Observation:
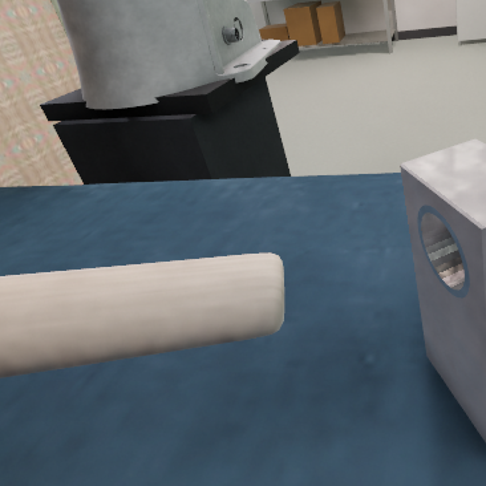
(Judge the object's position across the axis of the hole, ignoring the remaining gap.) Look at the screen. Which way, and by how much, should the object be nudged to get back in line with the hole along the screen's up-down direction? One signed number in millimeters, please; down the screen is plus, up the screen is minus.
+4.5 mm
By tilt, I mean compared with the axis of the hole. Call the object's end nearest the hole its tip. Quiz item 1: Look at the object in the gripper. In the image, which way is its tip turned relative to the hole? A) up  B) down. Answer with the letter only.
B
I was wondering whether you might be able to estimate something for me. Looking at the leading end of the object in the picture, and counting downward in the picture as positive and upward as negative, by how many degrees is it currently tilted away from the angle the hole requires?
+16°
